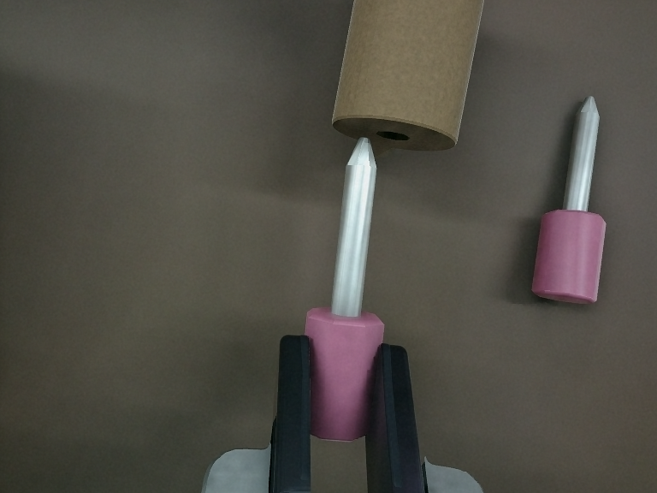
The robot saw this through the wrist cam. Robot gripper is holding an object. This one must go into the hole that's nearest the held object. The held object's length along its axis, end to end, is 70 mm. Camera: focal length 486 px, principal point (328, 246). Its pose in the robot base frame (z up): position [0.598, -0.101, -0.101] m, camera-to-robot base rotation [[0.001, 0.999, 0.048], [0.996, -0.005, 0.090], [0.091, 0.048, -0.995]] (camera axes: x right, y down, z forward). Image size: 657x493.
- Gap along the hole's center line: 2.2 mm
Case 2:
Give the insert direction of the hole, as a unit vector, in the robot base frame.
[-0.98, 0.18, 0.00]
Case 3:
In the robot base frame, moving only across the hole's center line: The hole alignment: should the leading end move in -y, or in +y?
+y
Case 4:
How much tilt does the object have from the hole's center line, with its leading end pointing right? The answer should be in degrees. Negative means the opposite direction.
-4.4
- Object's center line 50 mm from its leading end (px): (341, 345)
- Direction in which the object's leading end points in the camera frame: [0.11, -0.99, -0.04]
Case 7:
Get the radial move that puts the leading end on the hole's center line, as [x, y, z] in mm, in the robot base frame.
[1.3, 6.9, -1.8]
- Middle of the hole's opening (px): (392, 135)
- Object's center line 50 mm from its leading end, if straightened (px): (326, 343)
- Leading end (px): (364, 137)
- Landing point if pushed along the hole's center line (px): (366, 128)
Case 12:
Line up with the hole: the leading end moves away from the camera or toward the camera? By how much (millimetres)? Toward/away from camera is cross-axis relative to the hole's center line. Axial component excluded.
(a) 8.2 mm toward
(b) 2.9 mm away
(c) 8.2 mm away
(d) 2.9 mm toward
b
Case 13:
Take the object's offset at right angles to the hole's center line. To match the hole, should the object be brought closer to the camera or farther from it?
Farther
